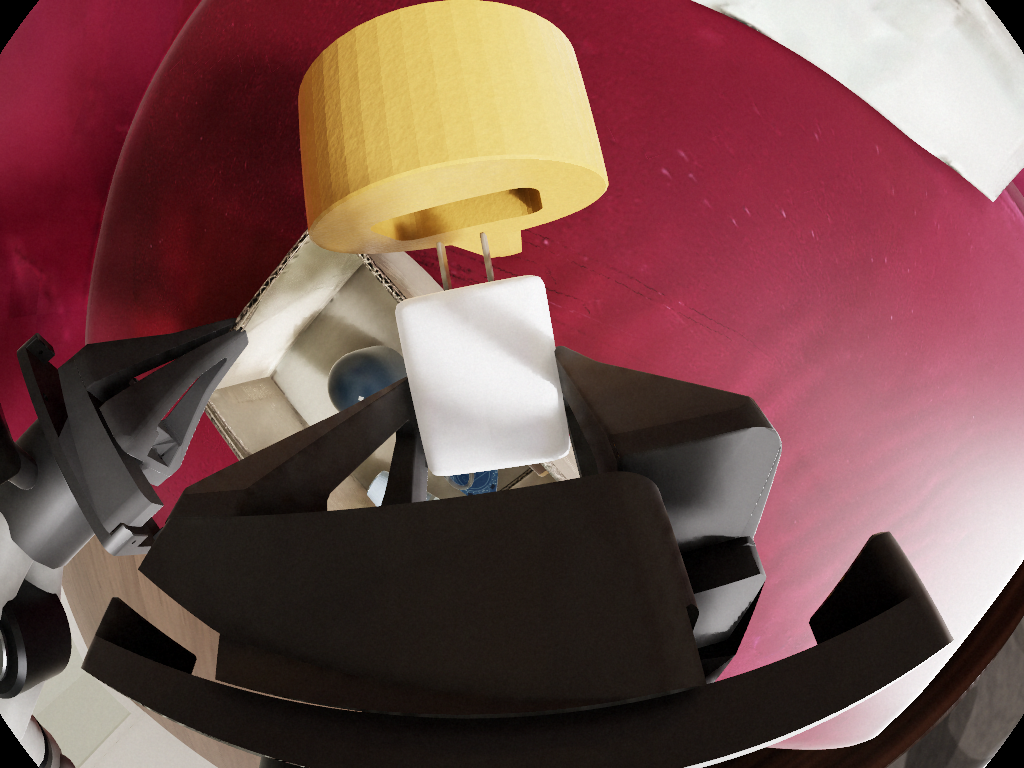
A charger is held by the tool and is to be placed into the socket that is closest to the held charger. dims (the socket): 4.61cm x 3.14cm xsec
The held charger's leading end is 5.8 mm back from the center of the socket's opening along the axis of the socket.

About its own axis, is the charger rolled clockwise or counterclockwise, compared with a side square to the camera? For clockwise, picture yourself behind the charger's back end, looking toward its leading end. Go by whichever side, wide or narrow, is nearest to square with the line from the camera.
Counterclockwise

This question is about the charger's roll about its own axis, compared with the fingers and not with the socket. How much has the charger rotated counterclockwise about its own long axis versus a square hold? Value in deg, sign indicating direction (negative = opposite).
-1

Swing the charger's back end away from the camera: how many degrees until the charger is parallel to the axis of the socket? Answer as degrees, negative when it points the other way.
0

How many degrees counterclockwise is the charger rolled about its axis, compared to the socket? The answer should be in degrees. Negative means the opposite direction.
-4

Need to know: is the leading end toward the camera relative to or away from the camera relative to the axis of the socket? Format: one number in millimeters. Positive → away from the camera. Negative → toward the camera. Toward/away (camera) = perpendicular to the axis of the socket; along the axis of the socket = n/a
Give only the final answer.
+2.4

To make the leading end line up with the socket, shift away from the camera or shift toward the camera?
Toward

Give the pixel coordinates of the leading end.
(461, 238)

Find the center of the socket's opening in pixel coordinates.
(460, 216)

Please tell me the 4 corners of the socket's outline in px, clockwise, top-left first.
(361, 227), (537, 184), (543, 212), (404, 242)

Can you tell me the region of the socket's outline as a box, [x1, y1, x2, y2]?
[361, 184, 543, 242]

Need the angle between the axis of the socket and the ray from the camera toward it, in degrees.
76

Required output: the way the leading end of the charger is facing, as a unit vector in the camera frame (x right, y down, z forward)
[-0.17, -0.97, -0.16]

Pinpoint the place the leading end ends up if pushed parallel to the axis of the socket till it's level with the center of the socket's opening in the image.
(457, 219)

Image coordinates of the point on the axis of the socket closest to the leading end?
(463, 236)

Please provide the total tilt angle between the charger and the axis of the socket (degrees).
0
